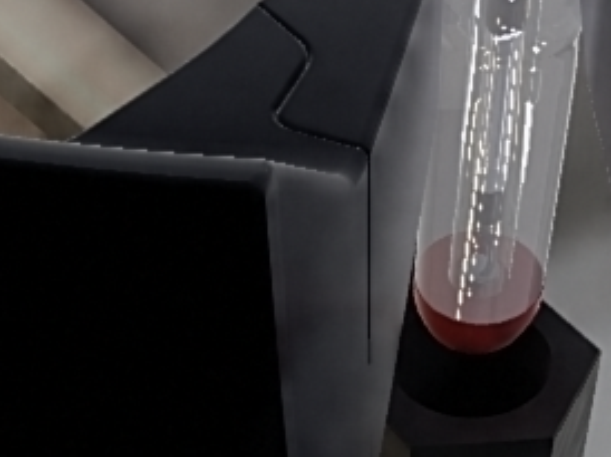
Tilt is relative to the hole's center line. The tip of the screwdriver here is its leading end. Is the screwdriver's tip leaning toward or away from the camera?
It's leaning away from the camera.

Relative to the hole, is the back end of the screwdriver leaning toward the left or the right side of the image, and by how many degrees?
Toward the right side, 1.7 degrees

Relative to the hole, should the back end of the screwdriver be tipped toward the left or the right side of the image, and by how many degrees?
Toward the left side, 1.7 degrees

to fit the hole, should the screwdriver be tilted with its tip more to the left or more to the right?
right
